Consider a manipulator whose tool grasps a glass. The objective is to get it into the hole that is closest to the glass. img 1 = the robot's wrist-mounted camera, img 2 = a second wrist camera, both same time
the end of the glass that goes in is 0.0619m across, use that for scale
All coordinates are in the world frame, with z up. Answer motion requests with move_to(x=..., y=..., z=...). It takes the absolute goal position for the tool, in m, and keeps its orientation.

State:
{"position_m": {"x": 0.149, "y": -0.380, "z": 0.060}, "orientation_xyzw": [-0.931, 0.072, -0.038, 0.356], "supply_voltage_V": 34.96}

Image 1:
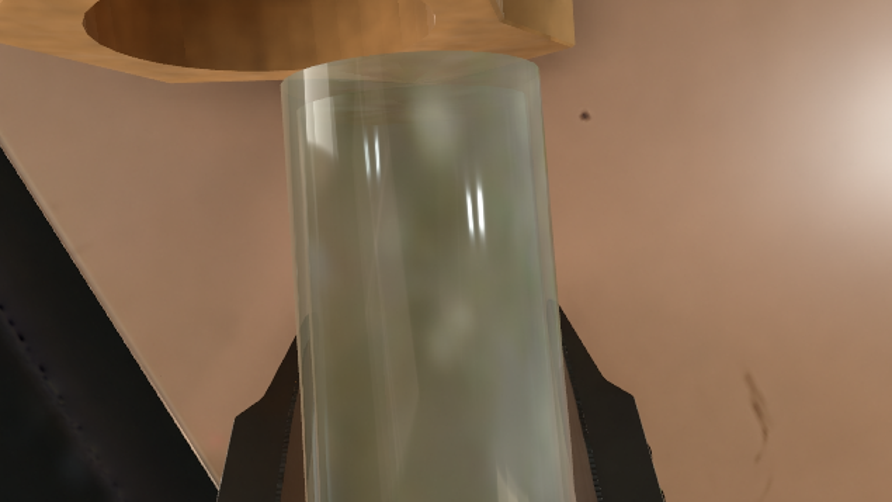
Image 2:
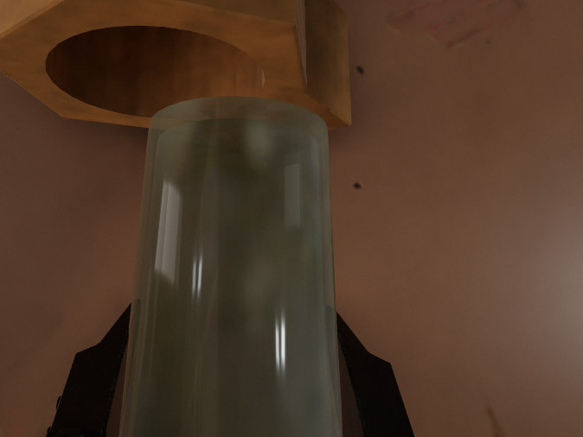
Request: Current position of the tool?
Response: {"x": 0.149, "y": -0.380, "z": 0.060}
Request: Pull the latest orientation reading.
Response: [-0.931, 0.072, -0.038, 0.356]
